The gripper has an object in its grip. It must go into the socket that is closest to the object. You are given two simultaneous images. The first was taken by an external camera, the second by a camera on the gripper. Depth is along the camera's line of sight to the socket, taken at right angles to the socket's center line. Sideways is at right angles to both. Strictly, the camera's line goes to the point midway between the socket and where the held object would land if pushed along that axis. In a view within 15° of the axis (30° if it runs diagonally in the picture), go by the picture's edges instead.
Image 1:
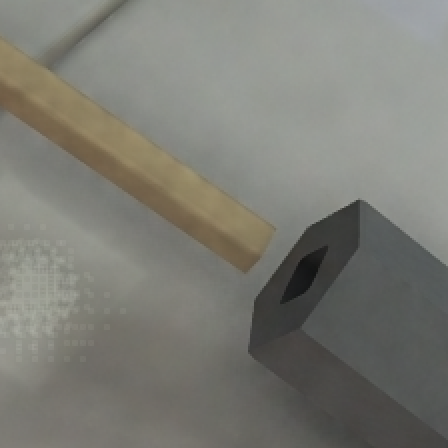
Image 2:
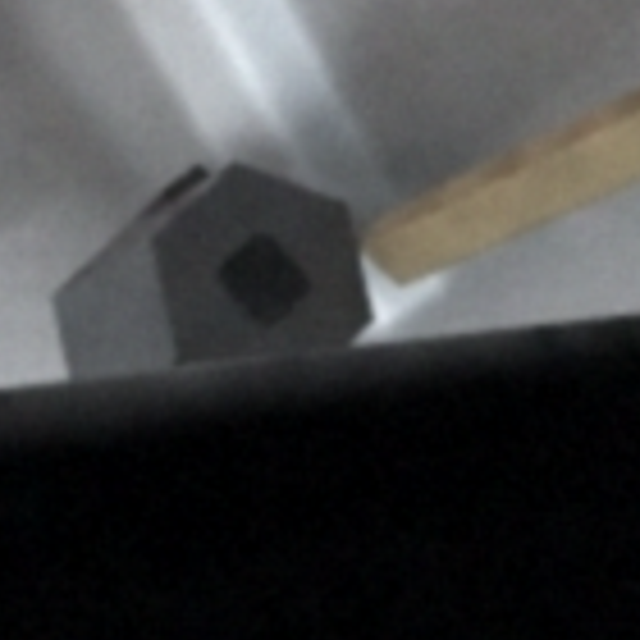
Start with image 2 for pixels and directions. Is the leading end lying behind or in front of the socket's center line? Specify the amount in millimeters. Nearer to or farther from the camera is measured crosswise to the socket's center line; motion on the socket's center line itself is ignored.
8.9 mm behind
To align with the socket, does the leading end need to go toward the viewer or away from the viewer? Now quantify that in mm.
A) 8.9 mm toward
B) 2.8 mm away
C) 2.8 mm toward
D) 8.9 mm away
A
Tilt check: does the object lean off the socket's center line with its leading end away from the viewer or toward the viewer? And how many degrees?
9° toward
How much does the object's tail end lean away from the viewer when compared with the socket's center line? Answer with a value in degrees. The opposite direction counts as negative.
9
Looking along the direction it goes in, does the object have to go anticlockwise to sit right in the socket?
No
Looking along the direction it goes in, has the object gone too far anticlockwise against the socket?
Yes
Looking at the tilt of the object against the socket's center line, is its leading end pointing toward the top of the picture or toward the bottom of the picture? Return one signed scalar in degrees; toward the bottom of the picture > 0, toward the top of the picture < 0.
0
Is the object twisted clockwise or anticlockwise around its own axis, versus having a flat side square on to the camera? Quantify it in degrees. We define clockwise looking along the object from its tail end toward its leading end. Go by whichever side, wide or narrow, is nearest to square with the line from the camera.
25° anticlockwise
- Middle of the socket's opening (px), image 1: (304, 274)
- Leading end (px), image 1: (260, 250)
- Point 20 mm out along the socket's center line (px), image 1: (127, 138)
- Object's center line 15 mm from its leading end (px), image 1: (129, 160)
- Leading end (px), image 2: (393, 250)
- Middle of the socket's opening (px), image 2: (264, 279)
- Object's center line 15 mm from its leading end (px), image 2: (505, 198)
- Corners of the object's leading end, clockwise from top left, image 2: (385, 210), (430, 252), (402, 290), (357, 249)
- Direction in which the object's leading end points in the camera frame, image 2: [-0.57, 0.25, 0.78]
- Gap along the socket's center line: 1.8 mm
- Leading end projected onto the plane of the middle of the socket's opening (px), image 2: (384, 254)
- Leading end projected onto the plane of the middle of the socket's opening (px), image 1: (274, 261)
